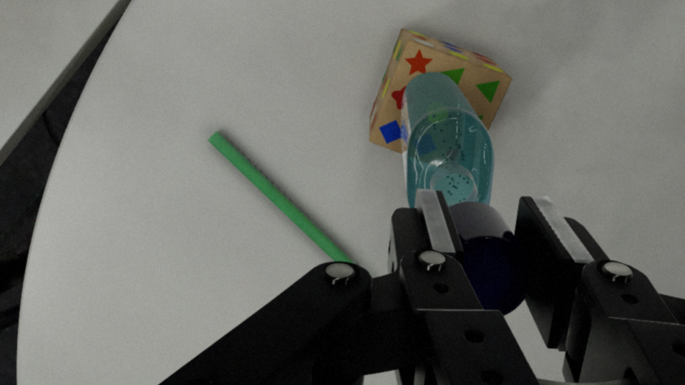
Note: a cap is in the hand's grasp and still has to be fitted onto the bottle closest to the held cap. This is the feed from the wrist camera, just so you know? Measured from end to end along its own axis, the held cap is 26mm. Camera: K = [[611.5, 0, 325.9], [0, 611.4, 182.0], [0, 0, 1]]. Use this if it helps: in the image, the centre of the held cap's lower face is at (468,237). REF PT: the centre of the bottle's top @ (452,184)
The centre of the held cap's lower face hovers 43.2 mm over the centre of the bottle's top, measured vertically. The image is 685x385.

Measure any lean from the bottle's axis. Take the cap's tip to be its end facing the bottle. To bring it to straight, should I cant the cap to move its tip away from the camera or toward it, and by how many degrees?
Tip toward the camera, 1.9°
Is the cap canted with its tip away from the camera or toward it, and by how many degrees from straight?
Tip away from the camera, 1.9°
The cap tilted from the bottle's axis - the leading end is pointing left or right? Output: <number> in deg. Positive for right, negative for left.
-1.4
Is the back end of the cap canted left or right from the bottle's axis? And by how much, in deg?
1.4 degrees right
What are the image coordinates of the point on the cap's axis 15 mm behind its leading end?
(477,260)
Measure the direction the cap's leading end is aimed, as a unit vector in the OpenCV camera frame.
[0.08, -0.31, 0.95]
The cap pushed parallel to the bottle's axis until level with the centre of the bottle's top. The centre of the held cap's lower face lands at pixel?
(452,184)
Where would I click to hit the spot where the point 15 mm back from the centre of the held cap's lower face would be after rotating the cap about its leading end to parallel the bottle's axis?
(476,262)
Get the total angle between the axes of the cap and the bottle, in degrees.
2.4
